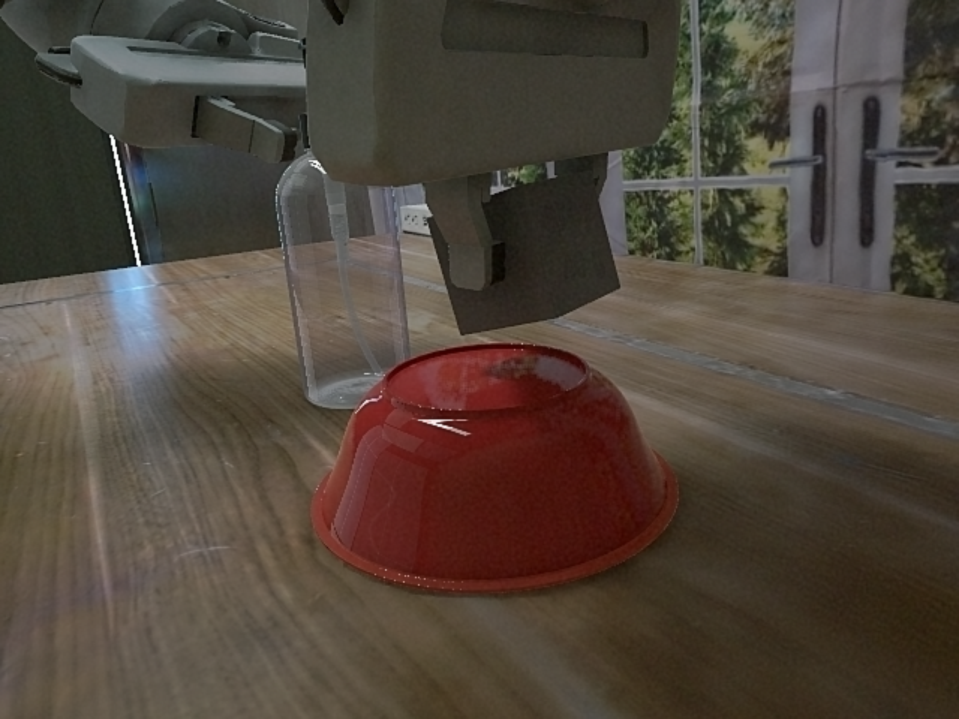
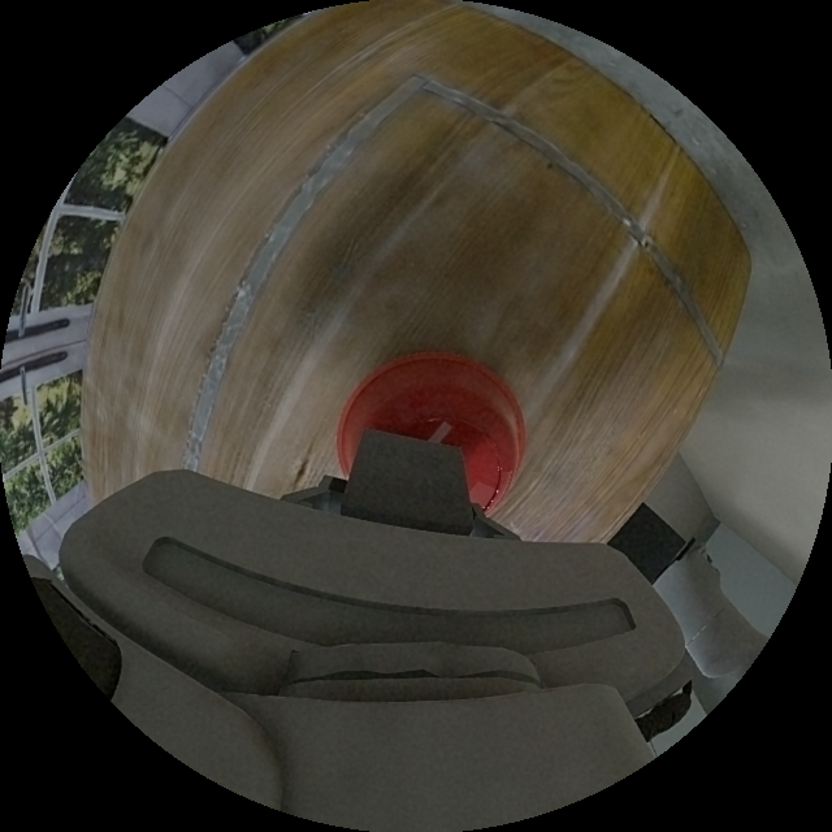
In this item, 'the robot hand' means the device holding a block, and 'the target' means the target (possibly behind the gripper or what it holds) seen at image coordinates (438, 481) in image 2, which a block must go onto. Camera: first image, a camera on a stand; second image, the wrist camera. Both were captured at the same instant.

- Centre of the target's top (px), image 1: (485, 373)
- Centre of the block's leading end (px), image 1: (541, 312)
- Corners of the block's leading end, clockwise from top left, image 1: (459, 336), (528, 306), (621, 288), (557, 318)
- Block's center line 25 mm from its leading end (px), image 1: (526, 257)
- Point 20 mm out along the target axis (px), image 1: (482, 329)
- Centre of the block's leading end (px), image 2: (403, 473)
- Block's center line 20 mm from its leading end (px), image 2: (401, 499)
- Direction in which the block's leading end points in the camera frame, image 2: [0.02, -0.52, 0.85]
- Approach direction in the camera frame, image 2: [-0.01, -0.29, 0.96]
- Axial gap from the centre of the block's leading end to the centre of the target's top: 23 mm
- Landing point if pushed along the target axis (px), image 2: (404, 457)
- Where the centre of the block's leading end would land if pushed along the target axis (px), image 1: (543, 361)

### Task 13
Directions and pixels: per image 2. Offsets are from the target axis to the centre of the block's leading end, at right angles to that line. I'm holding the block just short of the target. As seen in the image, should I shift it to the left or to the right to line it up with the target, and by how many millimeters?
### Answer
To the right, 21 mm

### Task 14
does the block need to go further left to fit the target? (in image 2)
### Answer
no

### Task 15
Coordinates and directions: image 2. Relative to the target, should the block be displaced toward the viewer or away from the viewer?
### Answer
Away from the viewer

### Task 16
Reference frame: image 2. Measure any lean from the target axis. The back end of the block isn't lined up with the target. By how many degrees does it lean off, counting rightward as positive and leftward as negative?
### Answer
-3°

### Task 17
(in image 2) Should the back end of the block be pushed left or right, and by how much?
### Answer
Right, 3°

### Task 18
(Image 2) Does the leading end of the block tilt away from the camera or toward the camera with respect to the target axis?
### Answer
Toward

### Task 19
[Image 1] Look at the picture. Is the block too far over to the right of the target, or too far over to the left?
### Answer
right

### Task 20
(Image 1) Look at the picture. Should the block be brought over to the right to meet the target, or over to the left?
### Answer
left
